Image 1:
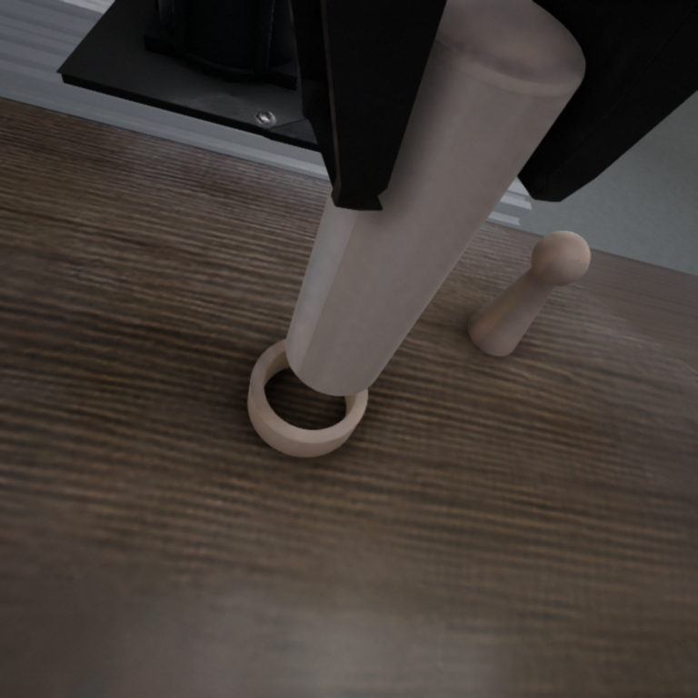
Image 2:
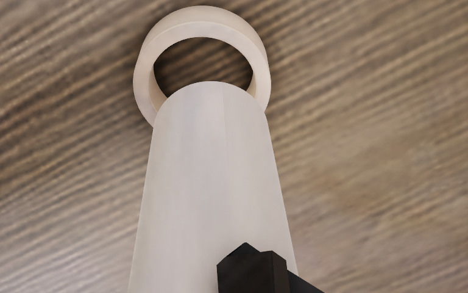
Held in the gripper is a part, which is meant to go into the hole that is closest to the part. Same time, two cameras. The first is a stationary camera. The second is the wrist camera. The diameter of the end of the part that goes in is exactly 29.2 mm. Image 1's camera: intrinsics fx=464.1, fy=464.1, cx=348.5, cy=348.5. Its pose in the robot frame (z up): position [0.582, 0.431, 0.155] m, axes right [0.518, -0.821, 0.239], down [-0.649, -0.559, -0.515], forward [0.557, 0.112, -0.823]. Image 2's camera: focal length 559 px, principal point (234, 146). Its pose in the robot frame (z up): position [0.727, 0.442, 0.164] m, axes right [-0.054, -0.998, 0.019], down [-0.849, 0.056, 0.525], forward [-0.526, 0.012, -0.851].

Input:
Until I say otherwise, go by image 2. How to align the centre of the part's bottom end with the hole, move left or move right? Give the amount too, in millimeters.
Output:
3.0 mm left
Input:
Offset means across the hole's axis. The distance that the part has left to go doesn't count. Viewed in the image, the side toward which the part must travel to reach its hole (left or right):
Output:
Left
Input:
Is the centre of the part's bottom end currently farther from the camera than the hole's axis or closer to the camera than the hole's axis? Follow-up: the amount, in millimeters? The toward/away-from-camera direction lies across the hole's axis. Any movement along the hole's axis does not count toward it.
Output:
0.3 mm closer
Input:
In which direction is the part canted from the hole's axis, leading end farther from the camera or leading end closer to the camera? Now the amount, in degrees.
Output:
1 deg farther
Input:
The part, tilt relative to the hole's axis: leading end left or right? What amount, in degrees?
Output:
1 deg left
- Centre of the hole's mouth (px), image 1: (311, 385)
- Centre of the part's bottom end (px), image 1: (334, 351)
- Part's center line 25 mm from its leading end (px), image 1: (358, 301)
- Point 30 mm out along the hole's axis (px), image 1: (329, 338)
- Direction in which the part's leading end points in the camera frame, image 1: [-0.26, 0.51, 0.82]
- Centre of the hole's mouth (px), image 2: (202, 88)
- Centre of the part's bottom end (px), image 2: (211, 133)
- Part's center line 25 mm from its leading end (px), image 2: (212, 190)
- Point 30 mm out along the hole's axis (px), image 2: (198, 141)
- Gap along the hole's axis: 26.0 mm
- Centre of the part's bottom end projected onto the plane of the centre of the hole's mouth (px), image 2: (212, 88)
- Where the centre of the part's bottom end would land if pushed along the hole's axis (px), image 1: (318, 390)
